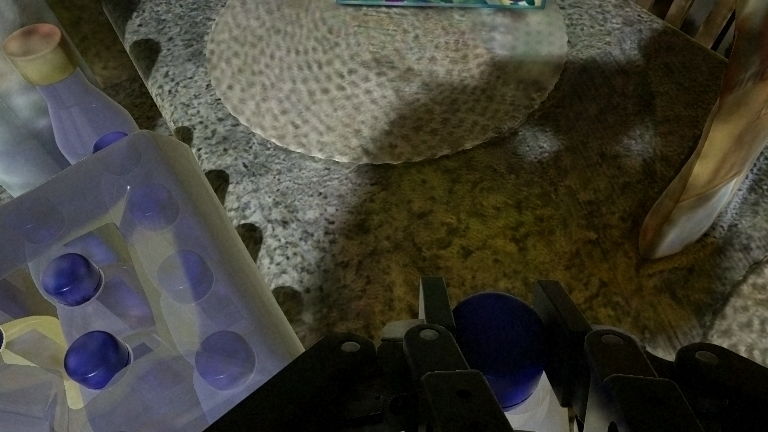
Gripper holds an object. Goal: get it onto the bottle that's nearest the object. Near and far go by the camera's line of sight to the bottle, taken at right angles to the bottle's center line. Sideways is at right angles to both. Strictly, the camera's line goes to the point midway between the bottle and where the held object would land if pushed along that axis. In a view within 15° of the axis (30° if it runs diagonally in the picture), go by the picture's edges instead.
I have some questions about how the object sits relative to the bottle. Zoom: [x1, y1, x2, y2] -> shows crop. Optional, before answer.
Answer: [390, 222, 600, 432]
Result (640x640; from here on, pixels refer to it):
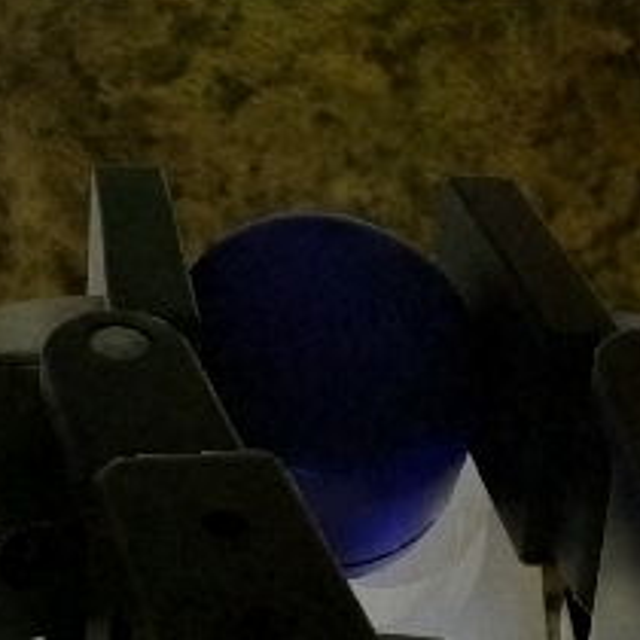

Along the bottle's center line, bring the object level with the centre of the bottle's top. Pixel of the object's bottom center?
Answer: x=293, y=448

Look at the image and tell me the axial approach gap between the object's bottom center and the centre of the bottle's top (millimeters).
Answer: 5.1 mm

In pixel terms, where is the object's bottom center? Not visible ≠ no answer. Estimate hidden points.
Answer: x=299, y=432

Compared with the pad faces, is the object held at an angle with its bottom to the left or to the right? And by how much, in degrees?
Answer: Right, 1°

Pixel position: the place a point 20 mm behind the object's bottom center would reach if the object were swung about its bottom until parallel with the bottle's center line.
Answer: x=326, y=360

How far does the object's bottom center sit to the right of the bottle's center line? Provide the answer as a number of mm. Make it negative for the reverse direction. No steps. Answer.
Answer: -6.9

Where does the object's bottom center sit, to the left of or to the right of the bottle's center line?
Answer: Left

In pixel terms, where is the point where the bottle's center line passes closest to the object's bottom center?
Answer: x=373, y=440

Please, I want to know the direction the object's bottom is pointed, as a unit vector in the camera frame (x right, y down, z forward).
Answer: [0.01, 0.67, 0.75]

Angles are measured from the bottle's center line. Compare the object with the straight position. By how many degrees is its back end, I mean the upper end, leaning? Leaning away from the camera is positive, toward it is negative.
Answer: +7°

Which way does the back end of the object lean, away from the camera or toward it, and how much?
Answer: Away from the camera, 7 degrees.

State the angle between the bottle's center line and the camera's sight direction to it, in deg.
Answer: 20°

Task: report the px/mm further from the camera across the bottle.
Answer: 9.1

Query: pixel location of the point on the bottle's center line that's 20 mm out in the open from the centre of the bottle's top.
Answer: x=398, y=388

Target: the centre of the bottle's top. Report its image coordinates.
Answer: x=365, y=456

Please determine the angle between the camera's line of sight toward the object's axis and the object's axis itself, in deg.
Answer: 27°
